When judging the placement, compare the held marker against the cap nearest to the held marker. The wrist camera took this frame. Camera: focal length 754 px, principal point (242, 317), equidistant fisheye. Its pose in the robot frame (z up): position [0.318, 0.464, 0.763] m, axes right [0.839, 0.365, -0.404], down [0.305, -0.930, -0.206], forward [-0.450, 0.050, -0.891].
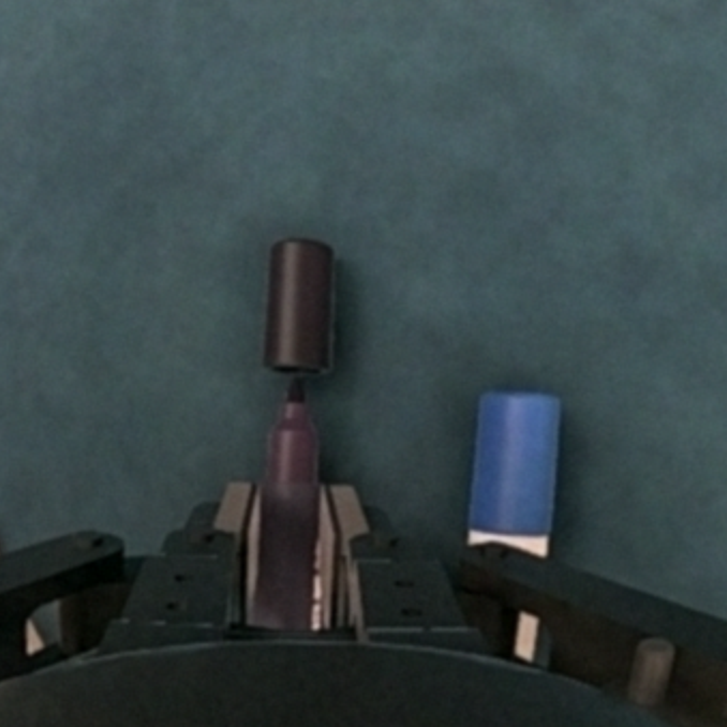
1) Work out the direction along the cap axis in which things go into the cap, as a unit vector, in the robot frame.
[-0.34, 0.94, 0.00]
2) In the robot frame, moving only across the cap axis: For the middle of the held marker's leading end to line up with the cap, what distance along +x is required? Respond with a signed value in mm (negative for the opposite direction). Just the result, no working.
-1.8
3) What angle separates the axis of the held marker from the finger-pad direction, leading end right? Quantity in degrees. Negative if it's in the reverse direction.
1
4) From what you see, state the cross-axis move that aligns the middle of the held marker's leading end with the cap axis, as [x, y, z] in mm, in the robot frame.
[-1.8, -0.6, -5.1]
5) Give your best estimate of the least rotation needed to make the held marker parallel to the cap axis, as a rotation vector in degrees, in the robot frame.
[4, 1, -2]
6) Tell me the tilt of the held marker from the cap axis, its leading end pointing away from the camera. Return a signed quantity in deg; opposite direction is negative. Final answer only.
4
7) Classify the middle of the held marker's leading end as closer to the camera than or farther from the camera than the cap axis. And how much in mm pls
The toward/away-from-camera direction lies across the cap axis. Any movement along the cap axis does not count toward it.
Unclear from this view: somewhere between 17.0 mm closer and 0.0 mm. I'd look again from closer, or from another side.
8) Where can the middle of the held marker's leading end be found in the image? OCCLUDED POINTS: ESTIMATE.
(296, 378)
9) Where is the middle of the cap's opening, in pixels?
(296, 370)
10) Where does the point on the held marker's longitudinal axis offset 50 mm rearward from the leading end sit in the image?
(285, 585)
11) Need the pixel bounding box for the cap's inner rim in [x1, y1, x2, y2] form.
[271, 366, 321, 373]
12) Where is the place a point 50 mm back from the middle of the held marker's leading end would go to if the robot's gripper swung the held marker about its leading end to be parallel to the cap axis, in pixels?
(284, 583)
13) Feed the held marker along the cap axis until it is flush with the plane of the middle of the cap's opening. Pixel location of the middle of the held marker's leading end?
(296, 367)
